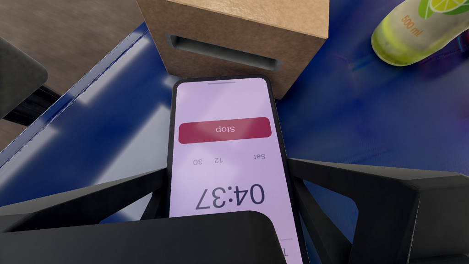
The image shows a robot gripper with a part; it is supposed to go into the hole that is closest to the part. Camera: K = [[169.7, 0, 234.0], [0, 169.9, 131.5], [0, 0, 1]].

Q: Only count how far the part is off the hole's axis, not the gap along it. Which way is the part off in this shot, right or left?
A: It's off to the right.

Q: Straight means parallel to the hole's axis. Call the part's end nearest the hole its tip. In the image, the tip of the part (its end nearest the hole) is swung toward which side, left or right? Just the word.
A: left

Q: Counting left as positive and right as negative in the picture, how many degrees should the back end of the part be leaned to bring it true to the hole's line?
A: 14°

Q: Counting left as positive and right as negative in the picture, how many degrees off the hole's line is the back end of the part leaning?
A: -14°

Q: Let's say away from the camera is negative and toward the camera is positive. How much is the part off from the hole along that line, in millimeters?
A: -14 mm

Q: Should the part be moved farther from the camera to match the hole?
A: No

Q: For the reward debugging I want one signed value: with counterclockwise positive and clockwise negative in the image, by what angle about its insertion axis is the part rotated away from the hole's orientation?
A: 6°

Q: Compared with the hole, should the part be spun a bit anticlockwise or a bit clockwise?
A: clockwise

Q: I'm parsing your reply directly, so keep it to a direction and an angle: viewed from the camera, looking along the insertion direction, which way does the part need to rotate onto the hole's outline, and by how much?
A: clockwise 6°

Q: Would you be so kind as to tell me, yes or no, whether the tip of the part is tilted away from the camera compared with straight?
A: Yes

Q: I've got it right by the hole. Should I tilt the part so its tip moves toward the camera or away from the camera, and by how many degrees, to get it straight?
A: Tip toward the camera, 9°
